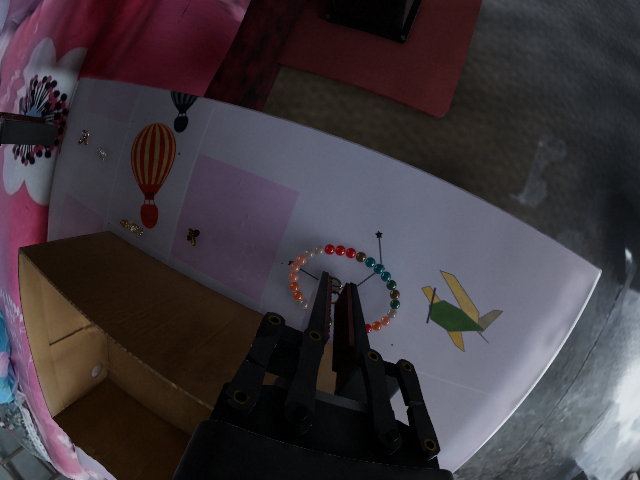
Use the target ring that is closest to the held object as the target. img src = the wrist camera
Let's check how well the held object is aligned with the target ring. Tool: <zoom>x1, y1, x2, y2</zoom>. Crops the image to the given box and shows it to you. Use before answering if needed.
<zoom>290, 250, 390, 350</zoom>
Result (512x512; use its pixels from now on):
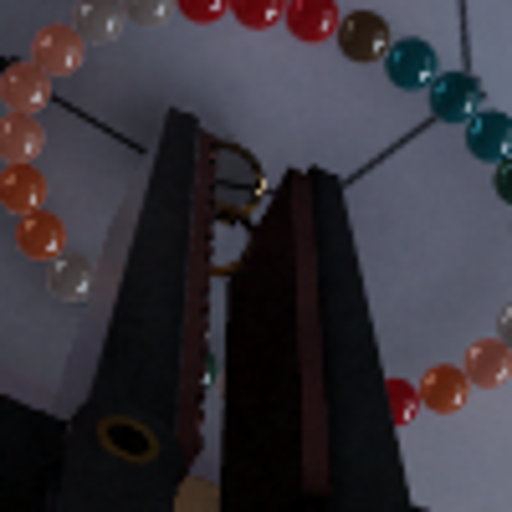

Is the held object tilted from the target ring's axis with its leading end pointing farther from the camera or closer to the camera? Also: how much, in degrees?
Can't tell exactly from this view: somewhere between 22° closer and 21° farther. A closer look or another angle would help.

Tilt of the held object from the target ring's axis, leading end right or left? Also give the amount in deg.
Unclear from this view: probably between 20° left and 22° right. I'd look again from closer, or from another side.

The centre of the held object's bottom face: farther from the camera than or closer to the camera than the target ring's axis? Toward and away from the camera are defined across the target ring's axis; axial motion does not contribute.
Farther

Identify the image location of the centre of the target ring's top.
(221, 187)

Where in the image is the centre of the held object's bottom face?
(210, 234)

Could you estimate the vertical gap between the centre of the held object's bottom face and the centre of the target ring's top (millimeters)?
11.3 mm

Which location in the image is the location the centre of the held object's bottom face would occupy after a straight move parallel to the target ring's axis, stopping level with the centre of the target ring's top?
(220, 209)

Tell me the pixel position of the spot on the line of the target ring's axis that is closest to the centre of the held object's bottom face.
(212, 211)
